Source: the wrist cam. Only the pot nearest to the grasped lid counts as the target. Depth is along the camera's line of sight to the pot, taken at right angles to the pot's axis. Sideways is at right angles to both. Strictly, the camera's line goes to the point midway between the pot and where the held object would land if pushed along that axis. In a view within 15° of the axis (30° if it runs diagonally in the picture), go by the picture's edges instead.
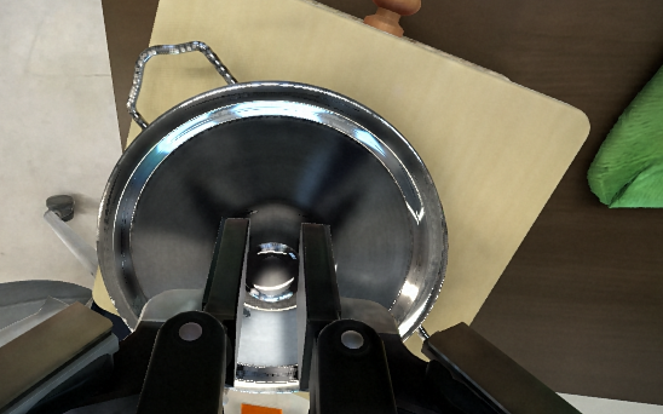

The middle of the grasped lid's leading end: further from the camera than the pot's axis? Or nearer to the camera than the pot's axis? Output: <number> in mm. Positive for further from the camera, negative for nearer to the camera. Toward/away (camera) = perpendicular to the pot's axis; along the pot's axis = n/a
-4
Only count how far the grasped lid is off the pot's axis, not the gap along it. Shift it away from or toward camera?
Away
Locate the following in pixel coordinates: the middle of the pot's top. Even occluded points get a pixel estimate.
[284, 248]
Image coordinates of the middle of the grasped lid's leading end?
[272, 252]
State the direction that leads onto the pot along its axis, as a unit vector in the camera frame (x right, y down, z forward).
[0.19, -0.33, 0.92]
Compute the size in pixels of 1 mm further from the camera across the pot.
2.8
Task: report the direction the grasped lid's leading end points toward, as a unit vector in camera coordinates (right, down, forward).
[-0.03, -0.34, 0.94]
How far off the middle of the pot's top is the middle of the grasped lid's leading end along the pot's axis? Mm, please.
12 mm
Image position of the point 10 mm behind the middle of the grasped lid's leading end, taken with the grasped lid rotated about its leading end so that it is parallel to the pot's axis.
[263, 270]
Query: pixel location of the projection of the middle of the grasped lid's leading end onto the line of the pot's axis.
[275, 267]
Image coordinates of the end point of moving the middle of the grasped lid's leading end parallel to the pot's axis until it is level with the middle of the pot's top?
[282, 234]
